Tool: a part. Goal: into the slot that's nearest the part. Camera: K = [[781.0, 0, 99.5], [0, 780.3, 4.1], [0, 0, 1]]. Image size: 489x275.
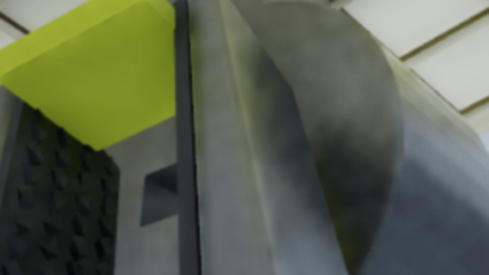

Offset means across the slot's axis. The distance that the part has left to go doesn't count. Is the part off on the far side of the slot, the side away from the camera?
No
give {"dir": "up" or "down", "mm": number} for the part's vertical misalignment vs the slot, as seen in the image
{"dir": "up", "mm": 4.9}
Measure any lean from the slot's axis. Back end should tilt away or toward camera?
away
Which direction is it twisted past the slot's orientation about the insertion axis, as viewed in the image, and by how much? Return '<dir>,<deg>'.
counterclockwise,11
